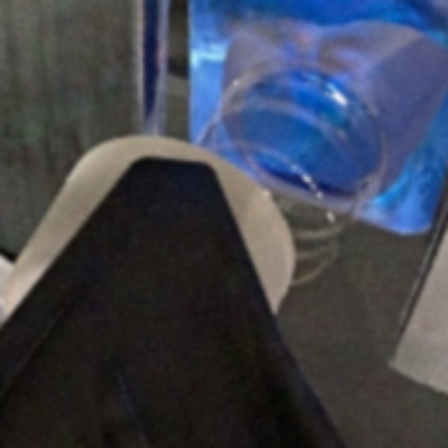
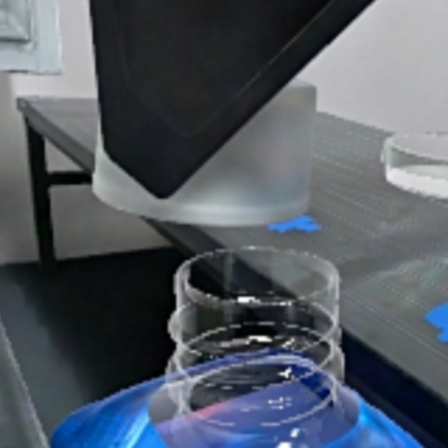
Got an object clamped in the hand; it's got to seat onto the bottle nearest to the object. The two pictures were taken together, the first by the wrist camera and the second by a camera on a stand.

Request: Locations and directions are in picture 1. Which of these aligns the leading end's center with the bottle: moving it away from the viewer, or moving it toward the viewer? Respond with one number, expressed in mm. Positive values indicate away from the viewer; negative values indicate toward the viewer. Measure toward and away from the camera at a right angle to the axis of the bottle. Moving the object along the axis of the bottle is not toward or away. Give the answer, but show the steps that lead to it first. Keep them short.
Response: Picture 1: leading end at (177, 233), bottle at (252, 221)
Picture 2: leading end at (206, 197), bottle at (259, 271)
Let g be the gap along the axis, d the offset away from picture 1's camera, and s the offset to the right in picture 1
s ≈ -10.1 mm
In picture 1 it looks 7.9 mm out along the axis: 0.72 g + 0.69 d + 0.04 s = 7.9
In picture 2 it looks 15.0 mm out along the axis: 0.93 g - 0.36 d + 0.05 s = 15.0
Solving: g = 15.2 mm, d = -3.8 mm
So: 3.8
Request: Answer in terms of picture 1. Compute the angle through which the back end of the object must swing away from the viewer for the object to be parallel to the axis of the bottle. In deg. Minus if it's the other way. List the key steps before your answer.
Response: If it were straight, the object would be seen about 50° from end-on
It's seen about 50° from end-on
Its back end leans 50 - 50 = 0°
So: 0
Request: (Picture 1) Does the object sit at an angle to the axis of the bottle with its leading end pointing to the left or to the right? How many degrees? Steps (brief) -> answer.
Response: Leading end at (177, 233)
10 mm back along its center line: (155, 276)
If it were straight, that would be at (150, 273)
The difference has a component of 5.1 px to the right
At about 6.29 px/mm, that's 5.1 / 6.29 = 0.8 mm
Its back end leans asin(0.8 / 10) = 5° that way, so its leading end points to the left
So: 5° left
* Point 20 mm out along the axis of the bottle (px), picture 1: (209, 297)
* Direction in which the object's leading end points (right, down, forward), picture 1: [0.44, -0.71, 0.55]
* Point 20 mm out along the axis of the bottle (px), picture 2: (260, 179)
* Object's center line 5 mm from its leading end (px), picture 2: (208, 173)
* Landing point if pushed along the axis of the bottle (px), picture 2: (207, 267)
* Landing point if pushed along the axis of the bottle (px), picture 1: (213, 179)
